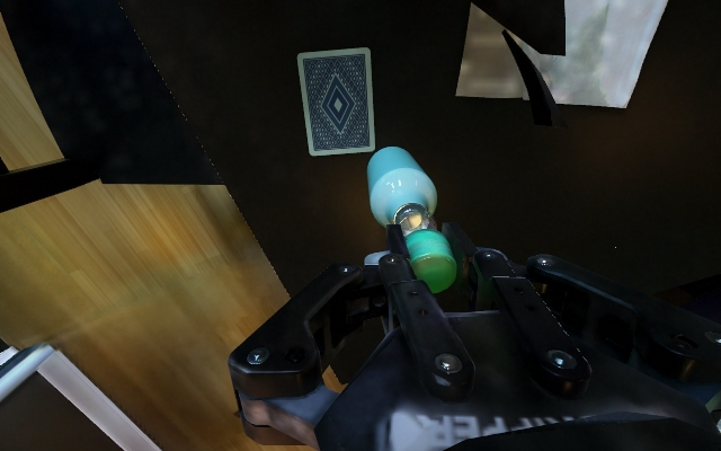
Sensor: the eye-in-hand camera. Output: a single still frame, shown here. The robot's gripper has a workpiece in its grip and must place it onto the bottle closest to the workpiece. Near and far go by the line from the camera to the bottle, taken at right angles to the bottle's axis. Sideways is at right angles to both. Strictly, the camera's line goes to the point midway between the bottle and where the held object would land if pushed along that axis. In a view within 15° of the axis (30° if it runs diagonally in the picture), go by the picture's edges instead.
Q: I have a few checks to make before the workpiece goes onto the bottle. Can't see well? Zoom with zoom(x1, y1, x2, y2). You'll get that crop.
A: zoom(370, 180, 490, 300)
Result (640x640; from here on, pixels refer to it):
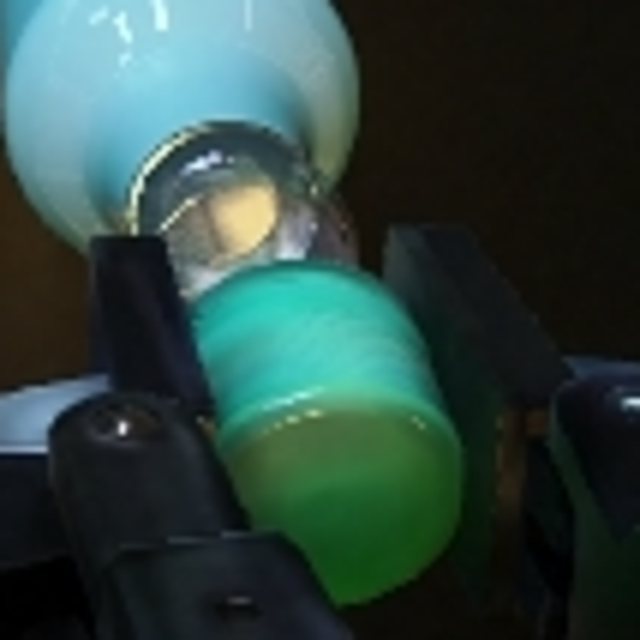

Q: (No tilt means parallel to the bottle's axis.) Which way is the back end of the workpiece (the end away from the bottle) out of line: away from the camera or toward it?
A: Away from the camera

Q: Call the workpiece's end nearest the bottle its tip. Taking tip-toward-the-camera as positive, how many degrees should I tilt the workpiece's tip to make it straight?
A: -7.1 degrees

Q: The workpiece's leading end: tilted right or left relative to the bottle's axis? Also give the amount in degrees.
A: 2.6° right

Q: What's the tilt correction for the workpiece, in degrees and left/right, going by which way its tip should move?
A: 2.6° left

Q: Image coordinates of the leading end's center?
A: (286, 370)

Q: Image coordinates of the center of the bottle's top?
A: (270, 336)

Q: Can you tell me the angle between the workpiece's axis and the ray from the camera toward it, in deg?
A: 36.8

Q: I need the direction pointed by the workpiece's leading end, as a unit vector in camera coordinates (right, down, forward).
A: [-0.02, -0.51, 0.86]

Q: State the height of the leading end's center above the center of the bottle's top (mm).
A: 4

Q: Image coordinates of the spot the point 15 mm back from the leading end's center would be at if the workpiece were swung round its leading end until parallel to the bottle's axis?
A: (318, 450)

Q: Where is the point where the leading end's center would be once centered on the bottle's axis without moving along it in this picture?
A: (278, 355)

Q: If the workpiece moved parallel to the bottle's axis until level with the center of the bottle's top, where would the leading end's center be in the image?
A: (278, 351)
